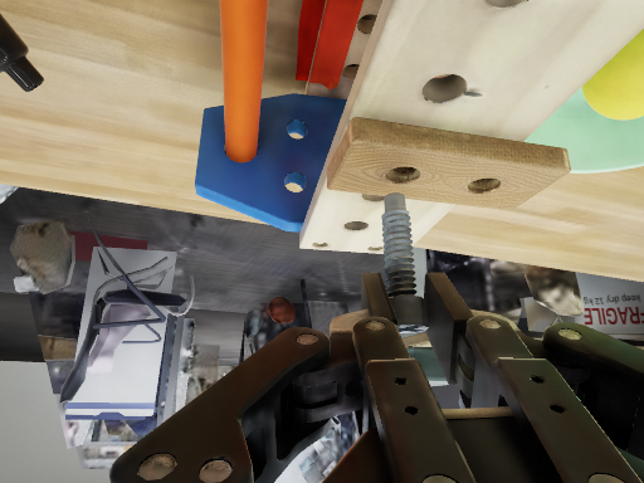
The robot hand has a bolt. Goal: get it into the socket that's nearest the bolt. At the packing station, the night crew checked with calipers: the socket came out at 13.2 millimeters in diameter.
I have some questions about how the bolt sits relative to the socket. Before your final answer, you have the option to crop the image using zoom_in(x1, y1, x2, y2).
zoom_in(290, 160, 470, 340)
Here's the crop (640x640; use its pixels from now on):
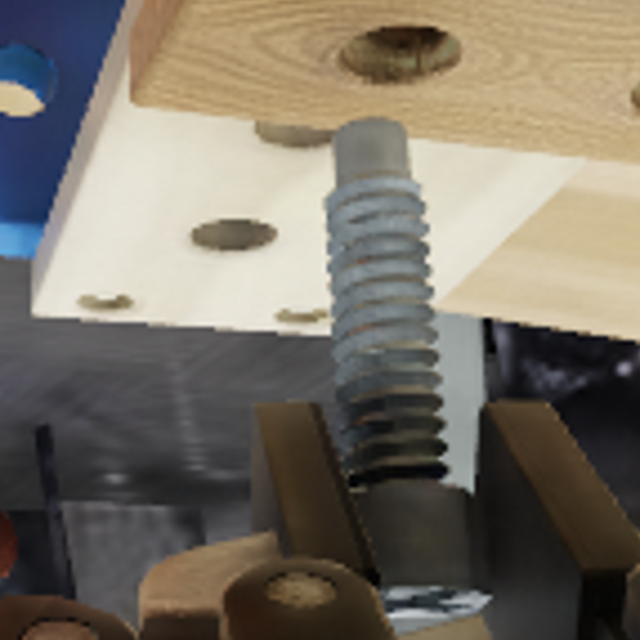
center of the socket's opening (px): (399, 56)
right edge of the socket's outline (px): (459, 51)
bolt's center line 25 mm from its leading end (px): (385, 345)
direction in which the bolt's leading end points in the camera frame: [-0.01, -0.94, 0.35]
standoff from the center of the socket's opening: 0.009 m
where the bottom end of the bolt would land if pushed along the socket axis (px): (365, 59)
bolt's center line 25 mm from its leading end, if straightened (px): (379, 346)
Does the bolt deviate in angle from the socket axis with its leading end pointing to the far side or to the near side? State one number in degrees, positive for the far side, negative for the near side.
0
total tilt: 1°
